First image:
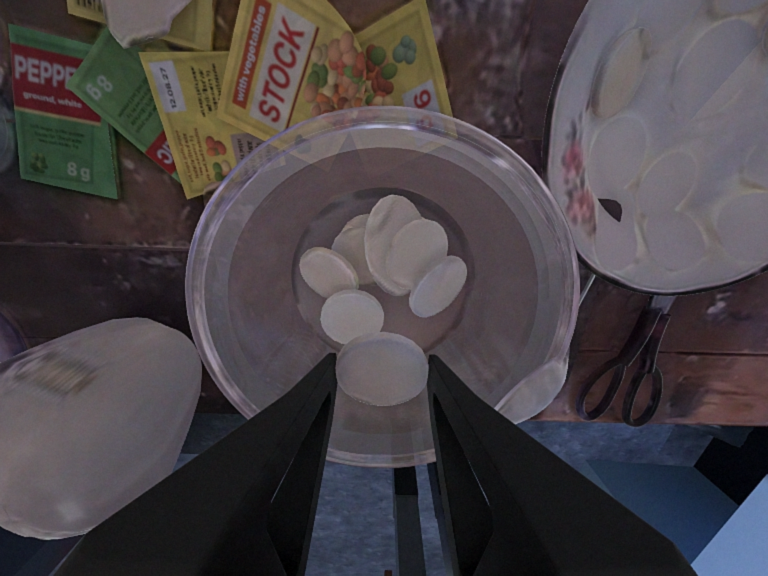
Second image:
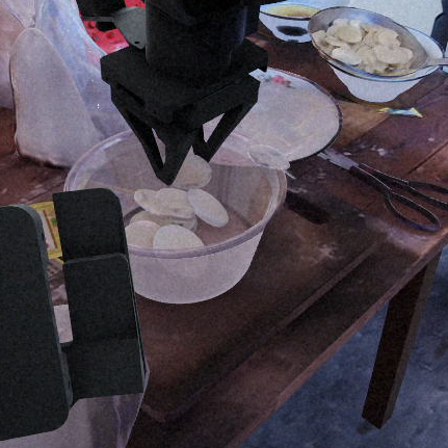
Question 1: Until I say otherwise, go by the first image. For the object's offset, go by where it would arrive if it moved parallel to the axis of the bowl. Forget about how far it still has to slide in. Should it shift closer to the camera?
Yes
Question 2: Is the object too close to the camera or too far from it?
Too far
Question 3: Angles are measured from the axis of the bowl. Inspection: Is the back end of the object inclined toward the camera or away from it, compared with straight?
The back end is inclined 11° away from the camera.
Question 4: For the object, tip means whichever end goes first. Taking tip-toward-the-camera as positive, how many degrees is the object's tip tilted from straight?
11 degrees
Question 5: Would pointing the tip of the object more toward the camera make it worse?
Yes
